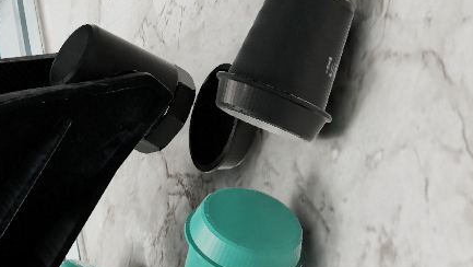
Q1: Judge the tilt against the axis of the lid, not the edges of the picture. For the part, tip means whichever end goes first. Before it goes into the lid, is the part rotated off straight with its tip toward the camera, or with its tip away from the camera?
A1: It's rotated with its tip away from the camera.

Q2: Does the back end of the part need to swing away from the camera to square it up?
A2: Yes

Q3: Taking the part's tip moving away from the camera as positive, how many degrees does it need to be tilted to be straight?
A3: -3°

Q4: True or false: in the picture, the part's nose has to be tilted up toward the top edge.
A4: True

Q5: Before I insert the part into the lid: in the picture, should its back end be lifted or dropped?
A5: Dropped

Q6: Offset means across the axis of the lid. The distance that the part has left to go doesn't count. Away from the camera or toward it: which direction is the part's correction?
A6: Toward the camera.

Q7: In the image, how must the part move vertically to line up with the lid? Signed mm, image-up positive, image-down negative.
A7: +2.7 mm

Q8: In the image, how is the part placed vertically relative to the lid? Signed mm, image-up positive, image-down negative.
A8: -2.7 mm

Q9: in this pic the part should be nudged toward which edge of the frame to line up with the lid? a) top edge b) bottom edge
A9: a
